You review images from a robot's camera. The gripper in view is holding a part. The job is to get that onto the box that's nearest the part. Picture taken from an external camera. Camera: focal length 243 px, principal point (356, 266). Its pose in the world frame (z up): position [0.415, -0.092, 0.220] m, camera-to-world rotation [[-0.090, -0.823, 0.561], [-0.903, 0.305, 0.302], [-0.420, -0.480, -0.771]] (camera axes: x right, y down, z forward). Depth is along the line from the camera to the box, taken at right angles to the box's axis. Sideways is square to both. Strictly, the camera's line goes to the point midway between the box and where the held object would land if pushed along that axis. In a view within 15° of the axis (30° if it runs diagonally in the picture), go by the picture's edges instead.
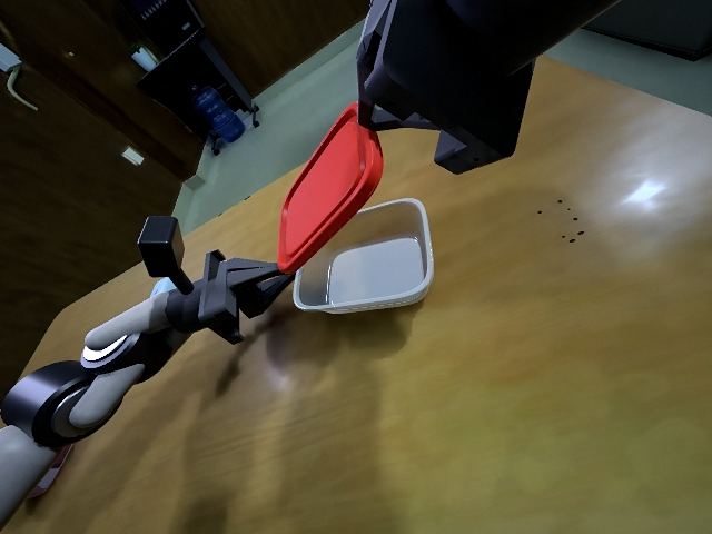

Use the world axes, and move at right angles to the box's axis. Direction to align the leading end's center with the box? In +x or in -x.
-x
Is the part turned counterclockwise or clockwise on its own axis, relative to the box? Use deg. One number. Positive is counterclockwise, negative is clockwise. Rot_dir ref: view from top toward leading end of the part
9
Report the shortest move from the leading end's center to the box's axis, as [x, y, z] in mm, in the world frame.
[-35.8, -8.6, 0.0]
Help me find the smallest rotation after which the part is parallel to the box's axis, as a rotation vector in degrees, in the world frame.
[26, 2, 0]
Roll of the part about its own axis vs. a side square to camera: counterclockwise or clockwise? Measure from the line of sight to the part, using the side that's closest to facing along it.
clockwise
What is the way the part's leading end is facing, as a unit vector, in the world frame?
[0.03, -0.44, -0.90]
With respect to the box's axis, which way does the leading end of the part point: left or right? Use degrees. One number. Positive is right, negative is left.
24
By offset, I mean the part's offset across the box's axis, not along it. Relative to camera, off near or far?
Far
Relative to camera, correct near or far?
Near
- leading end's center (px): (321, 196)
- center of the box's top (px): (355, 252)
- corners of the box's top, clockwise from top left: (304, 225), (423, 190), (438, 294), (287, 314)
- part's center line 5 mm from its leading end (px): (316, 194)
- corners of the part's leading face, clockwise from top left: (365, 94), (391, 179), (282, 286), (286, 204)
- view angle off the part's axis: 68 degrees
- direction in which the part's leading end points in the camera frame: [0.77, 0.27, 0.58]
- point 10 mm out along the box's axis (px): (351, 246)
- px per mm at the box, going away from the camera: 0.7
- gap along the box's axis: 53.4 mm
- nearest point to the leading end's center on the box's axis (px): (330, 219)
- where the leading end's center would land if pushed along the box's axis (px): (346, 229)
